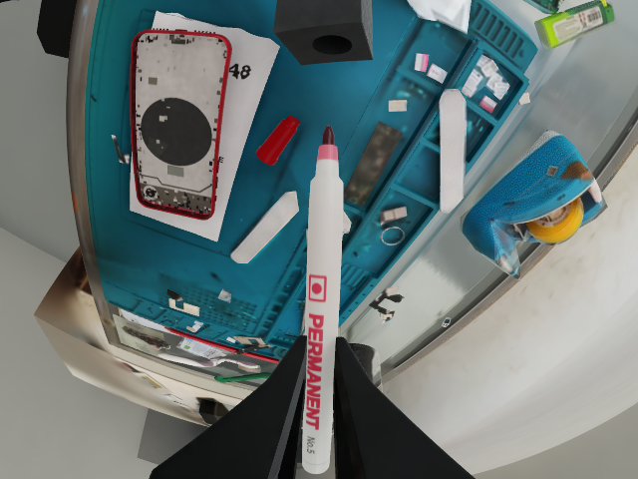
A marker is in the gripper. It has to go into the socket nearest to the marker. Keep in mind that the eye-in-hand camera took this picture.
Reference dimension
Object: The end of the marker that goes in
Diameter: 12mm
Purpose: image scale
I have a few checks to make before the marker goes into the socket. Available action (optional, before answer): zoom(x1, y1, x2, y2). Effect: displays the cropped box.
zoom(200, 0, 500, 300)
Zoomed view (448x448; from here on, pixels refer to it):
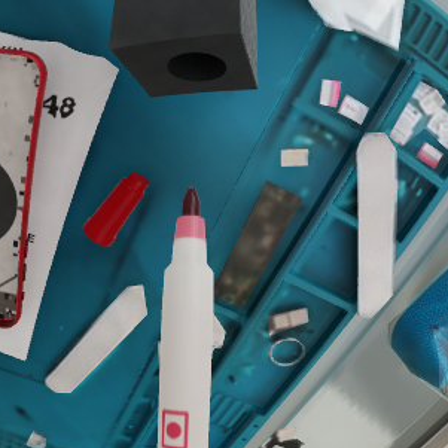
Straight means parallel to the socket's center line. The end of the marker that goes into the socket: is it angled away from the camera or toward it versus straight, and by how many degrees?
Away from the camera, 5°
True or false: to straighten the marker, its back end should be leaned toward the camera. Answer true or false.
false
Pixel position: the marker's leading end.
(191,187)
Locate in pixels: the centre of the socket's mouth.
(196,67)
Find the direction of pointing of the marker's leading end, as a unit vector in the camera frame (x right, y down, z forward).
[0.04, -1.00, -0.02]
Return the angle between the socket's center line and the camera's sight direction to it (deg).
59
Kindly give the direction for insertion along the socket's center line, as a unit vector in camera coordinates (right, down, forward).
[0.04, -0.99, -0.11]
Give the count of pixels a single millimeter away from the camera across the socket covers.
1.8
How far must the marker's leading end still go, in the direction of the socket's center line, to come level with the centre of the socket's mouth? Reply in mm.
35.0 mm
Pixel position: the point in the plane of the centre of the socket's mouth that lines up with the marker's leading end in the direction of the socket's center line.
(195,67)
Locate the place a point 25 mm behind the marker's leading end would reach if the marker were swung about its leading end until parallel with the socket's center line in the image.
(187,286)
